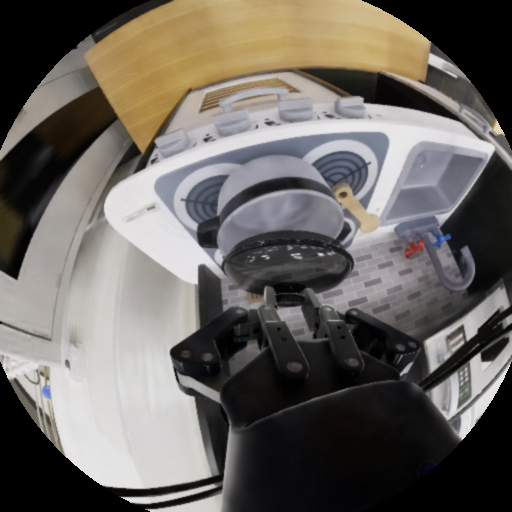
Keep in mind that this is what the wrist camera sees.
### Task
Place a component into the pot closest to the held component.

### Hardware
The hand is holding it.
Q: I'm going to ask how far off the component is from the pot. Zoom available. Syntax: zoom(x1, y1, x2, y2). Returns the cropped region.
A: zoom(170, 120, 420, 370)
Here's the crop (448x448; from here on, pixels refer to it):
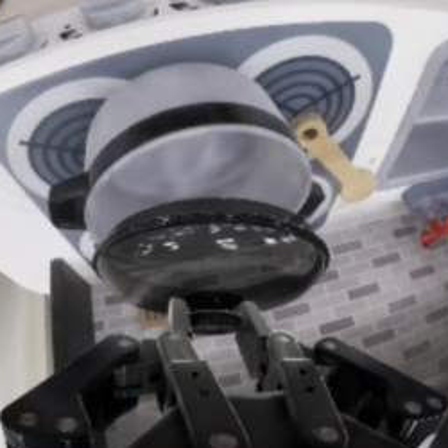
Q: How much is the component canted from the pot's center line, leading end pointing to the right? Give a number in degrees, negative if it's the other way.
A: +11
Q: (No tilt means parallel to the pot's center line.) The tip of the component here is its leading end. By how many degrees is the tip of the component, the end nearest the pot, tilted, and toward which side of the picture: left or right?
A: 11° to the right
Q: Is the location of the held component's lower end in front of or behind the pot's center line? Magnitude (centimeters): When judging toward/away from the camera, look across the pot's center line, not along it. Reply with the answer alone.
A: 0.7 cm behind
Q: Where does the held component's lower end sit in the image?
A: (211,256)
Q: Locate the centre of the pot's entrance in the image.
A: (203,214)
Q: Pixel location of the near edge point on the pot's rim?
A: (183,138)
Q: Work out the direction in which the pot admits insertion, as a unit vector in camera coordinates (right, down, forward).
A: [-0.14, -0.87, 0.47]
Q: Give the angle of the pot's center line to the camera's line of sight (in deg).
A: 59
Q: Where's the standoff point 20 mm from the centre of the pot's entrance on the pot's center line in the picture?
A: (211,247)
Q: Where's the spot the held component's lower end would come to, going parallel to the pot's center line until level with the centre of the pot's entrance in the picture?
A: (202,220)
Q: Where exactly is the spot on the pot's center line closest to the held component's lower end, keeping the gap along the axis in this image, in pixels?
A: (212,250)
